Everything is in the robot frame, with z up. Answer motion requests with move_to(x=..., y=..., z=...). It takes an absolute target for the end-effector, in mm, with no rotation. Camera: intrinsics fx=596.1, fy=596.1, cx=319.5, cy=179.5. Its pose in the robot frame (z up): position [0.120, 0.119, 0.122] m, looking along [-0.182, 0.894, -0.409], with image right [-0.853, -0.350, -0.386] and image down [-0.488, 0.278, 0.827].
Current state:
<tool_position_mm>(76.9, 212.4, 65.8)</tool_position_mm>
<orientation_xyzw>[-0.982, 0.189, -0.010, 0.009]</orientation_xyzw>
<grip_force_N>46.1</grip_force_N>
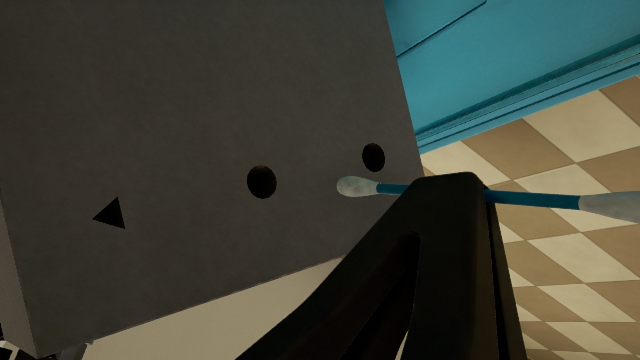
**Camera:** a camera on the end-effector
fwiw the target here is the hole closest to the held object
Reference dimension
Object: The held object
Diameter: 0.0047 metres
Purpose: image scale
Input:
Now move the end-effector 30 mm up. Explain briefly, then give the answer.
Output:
Now at (76.9, 212.4, 65.8)
Move by (0.0, 0.0, 30.0)
x: 76.9 + 0.0 = 76.9
y: 212.4 + 0.0 = 212.4
z: 65.8 + 30.0 = 95.8
Answer: move_to(x=76.9, y=212.4, z=95.8)
